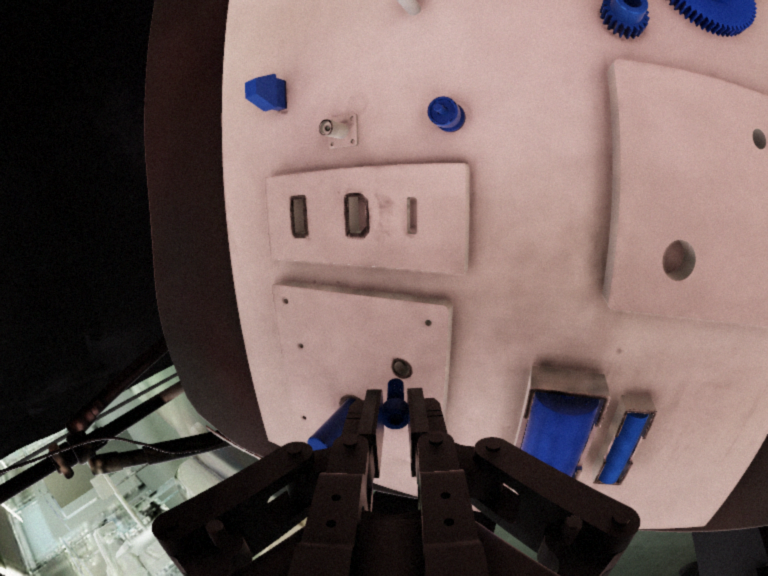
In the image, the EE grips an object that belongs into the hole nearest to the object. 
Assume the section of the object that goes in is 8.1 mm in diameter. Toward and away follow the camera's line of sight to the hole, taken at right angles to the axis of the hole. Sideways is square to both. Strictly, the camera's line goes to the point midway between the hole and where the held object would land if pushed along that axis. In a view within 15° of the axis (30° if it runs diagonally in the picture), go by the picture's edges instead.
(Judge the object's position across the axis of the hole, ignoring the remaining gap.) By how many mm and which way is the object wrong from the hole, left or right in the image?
2.7 mm right
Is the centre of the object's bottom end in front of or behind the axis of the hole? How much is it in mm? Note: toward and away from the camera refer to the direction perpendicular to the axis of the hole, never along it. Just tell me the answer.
1.4 mm behind
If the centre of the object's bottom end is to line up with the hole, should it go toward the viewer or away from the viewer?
Toward
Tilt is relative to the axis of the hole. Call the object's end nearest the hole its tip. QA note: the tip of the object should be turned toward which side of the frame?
Right
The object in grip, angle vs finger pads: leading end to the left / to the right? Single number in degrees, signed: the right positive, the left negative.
0
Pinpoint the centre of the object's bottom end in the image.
[395, 384]
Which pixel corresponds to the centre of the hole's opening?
[401, 368]
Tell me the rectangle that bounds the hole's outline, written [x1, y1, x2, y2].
[393, 361, 408, 375]
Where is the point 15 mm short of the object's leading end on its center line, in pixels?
[395, 401]
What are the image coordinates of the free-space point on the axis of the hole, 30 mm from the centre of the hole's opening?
[377, 398]
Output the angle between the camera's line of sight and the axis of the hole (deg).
37
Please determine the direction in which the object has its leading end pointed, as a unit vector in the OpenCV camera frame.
[0.03, -0.31, 0.95]
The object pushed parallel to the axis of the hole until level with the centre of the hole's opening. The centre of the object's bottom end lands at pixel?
[404, 373]
